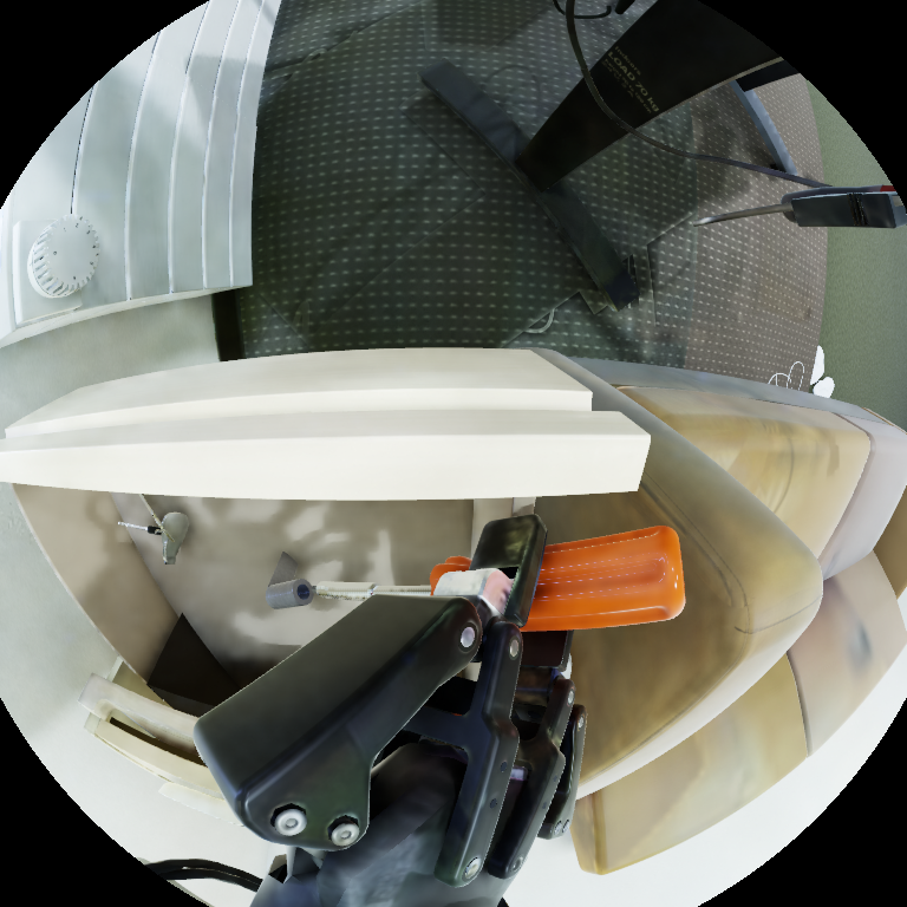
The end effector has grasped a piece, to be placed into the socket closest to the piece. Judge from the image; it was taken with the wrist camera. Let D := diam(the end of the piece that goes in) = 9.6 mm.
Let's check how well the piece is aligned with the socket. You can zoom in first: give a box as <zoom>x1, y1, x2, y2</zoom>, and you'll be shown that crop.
<zoom>260, 540, 380, 660</zoom>
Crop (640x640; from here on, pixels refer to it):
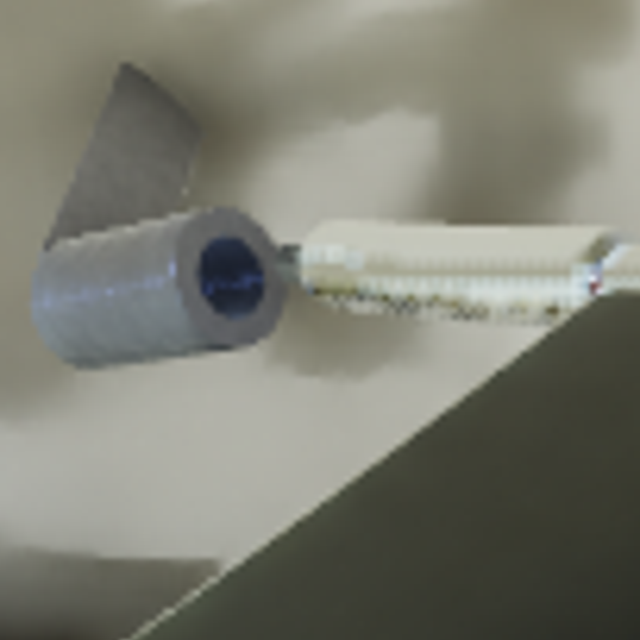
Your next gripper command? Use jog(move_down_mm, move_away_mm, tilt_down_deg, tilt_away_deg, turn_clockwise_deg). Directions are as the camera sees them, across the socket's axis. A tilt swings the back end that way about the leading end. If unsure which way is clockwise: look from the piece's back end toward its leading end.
jog(1.0, 4.0, -8, 10, 0)
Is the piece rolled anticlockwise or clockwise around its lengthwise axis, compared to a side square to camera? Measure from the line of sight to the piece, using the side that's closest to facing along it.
Anticlockwise
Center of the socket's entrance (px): (231,277)
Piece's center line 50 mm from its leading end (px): (550,278)
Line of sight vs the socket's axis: 38 deg
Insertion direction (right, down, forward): [-0.86, 0.36, 0.37]
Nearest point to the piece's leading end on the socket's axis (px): (303,263)
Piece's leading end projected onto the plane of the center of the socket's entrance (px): (203,274)
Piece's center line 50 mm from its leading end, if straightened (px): (596,189)
